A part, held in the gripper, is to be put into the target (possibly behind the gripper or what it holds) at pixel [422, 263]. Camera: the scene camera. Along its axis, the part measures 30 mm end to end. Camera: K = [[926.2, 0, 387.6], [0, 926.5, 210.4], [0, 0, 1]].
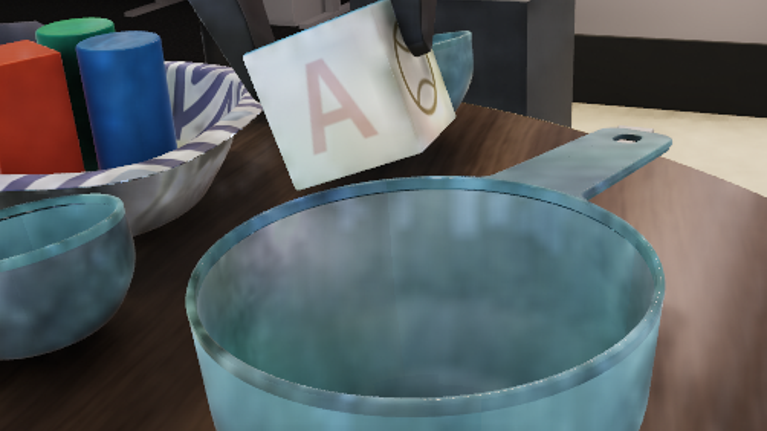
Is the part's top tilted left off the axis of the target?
yes

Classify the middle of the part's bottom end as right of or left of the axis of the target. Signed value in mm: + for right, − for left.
-7.6

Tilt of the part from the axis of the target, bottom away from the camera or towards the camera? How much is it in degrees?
12° towards

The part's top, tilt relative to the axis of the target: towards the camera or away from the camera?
away

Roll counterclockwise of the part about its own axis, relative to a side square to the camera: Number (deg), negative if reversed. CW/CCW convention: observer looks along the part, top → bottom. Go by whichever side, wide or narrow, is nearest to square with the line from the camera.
-22

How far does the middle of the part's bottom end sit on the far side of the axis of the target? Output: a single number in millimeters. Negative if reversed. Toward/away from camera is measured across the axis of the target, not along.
28.3

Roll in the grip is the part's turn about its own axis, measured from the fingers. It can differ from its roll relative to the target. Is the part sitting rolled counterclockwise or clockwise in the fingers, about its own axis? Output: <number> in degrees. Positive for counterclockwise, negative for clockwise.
-12

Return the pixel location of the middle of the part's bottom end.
(379, 153)

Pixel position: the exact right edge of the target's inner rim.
(648, 251)

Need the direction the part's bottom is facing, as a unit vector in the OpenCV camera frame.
[0.35, 0.91, 0.21]

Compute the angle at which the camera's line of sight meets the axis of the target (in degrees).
62

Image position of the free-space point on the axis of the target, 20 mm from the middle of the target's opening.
(418, 167)

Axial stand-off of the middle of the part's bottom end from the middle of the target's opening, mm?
12.3 mm

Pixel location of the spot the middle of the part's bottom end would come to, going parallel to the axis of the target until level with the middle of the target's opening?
(382, 205)

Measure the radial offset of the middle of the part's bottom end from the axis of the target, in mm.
29.3
